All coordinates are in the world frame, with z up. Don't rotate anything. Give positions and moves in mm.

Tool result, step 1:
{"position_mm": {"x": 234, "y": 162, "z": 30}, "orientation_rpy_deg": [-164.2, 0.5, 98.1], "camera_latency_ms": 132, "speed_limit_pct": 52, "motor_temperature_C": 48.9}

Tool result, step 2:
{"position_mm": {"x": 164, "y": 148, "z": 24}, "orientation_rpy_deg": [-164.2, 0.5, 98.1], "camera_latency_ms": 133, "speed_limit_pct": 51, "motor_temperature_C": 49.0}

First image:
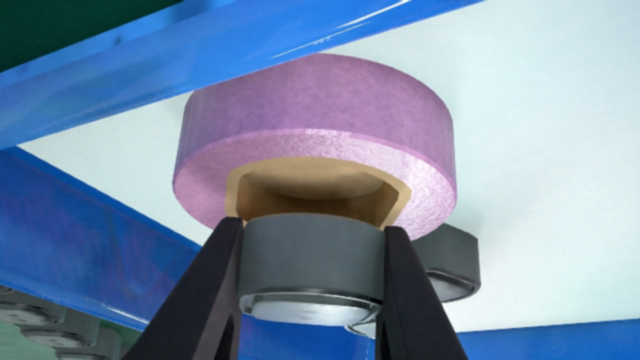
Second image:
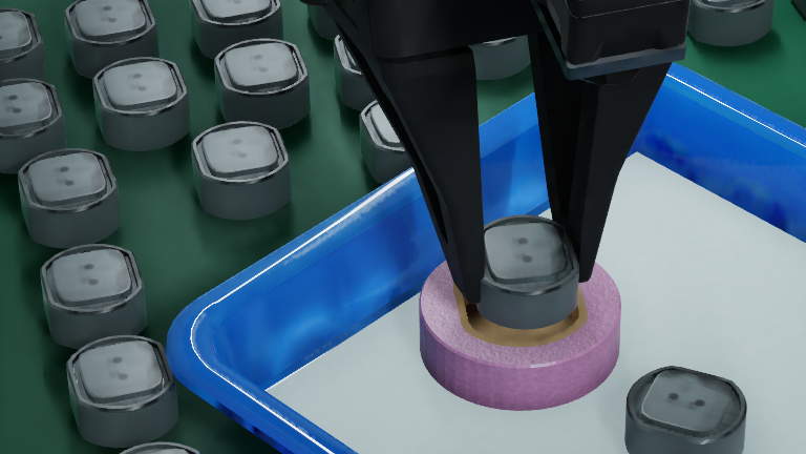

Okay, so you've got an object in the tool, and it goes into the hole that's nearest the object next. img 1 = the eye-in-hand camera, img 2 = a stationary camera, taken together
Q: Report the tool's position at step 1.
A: {"x": 234, "y": 162, "z": 30}
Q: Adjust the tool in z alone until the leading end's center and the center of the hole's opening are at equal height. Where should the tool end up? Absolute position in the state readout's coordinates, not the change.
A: {"x": 164, "y": 148, "z": 19}
